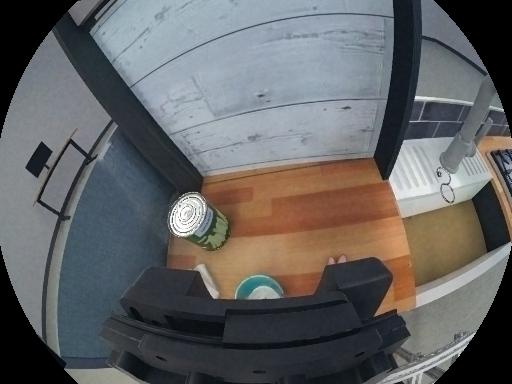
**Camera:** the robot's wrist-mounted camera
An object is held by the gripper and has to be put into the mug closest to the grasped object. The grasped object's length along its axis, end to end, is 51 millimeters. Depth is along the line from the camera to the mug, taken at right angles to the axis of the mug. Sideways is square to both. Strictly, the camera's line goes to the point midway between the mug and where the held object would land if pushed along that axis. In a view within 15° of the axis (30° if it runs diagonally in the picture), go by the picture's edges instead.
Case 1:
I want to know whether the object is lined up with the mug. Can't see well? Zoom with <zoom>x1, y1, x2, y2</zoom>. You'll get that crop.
<zoom>210, 240, 320, 350</zoom>
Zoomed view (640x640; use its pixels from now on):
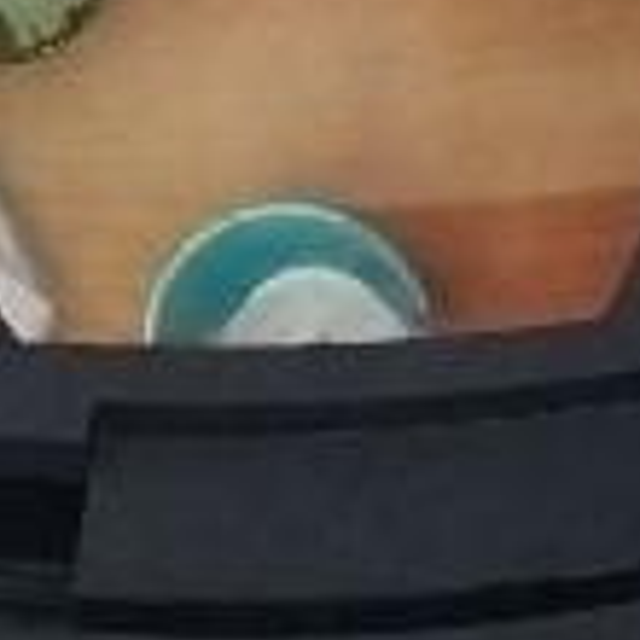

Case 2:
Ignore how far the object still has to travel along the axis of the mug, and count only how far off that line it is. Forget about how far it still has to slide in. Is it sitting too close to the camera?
Yes

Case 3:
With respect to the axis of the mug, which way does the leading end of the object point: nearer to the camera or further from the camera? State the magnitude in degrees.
Hard to tell from this view: probably between 13 deg nearer and 18 deg further. I'd look again from closer, or from another side.

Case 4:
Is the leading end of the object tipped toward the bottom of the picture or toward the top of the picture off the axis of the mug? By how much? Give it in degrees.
Can't tell exactly from this view: somewhere between 12 deg up and 20 deg down. A closer look or another angle would help.

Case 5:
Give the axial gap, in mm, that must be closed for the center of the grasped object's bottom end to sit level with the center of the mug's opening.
Can't tell exactly at this size: about 2 to 24 mm. A closer look would settle it.

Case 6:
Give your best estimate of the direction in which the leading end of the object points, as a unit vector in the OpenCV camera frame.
[0.04, 0.46, 0.89]

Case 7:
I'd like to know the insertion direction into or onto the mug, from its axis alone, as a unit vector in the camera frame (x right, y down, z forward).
[0.30, 0.50, 0.82]

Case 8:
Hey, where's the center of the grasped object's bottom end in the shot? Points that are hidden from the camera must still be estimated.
(313,340)

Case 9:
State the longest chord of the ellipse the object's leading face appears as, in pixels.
157 px

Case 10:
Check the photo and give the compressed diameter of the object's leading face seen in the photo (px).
146 px

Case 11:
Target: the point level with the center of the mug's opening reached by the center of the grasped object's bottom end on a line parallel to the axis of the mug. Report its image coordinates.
(320,339)

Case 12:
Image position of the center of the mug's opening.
(282,346)
